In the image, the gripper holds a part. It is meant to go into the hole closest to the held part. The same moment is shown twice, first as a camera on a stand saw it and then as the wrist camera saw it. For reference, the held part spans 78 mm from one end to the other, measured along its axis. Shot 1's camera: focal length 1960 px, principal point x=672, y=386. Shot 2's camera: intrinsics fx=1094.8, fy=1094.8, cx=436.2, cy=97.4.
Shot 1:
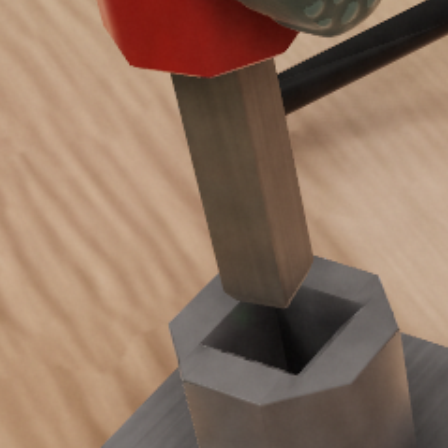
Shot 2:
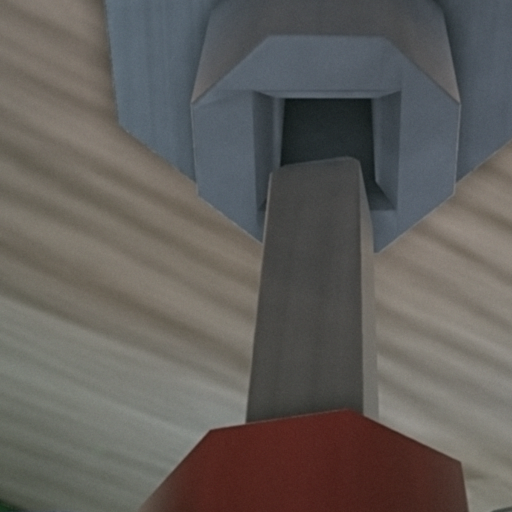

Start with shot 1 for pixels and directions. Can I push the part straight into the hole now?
Not yet. Twist the part 10° clockwise, as seen from its back end. Then guide it straight in.
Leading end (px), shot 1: x=272, y=288
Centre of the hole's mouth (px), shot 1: x=283, y=324
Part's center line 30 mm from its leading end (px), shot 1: x=221, y=58
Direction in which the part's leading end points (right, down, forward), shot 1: [0.03, 0.72, 0.69]
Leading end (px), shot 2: x=322, y=187
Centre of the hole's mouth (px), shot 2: x=327, y=152
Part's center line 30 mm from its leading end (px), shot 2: x=314, y=461
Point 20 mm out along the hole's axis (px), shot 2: x=325, y=297
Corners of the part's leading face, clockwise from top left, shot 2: x=273, y=159, x=356, y=147, x=369, y=213, x=290, y=225
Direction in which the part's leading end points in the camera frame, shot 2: [-0.07, -0.52, 0.85]
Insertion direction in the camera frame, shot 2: [-0.08, -0.51, 0.86]
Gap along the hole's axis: 5 mm
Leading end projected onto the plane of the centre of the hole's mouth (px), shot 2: x=323, y=153
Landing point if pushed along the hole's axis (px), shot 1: x=279, y=324

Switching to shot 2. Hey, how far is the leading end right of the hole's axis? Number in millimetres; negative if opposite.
0

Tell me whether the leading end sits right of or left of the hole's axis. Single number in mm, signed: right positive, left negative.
0
